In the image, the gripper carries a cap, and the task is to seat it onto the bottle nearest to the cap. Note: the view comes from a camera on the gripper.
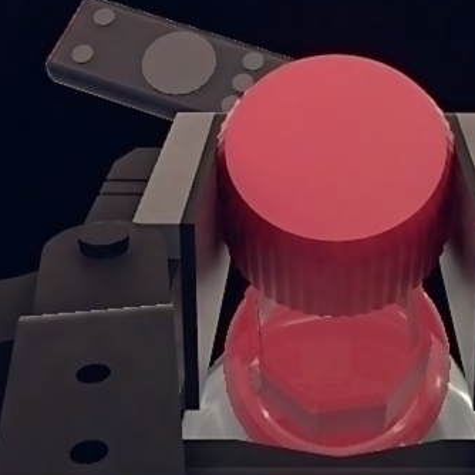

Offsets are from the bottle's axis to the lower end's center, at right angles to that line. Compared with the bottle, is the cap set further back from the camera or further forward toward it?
Further back
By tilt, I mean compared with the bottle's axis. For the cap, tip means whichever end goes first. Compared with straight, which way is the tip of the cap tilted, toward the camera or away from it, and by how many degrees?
Toward the camera, 6°
